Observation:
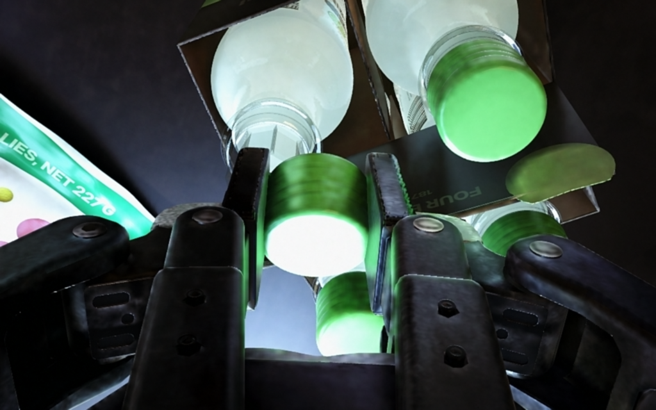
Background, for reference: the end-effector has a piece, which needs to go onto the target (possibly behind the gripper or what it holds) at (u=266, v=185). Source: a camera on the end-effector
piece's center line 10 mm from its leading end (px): [316, 220]
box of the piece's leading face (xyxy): [264, 150, 369, 222]
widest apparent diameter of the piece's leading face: 106 px
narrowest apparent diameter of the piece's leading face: 72 px
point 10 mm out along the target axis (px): [262, 207]
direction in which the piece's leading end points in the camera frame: [0.01, -0.75, 0.66]
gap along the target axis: 4.8 mm
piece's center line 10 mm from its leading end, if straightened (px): [317, 211]
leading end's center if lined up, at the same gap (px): [264, 195]
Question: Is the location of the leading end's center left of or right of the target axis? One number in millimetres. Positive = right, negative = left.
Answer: 12.6
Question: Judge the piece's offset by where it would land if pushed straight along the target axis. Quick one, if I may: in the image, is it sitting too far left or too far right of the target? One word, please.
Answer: right
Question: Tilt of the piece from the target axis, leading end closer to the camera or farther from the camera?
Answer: closer
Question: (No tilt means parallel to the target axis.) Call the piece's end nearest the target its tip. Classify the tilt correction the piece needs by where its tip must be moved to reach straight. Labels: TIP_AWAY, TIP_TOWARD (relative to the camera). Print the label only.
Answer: TIP_AWAY
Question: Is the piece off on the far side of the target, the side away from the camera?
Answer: No
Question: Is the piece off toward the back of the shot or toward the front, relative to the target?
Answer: Toward the front
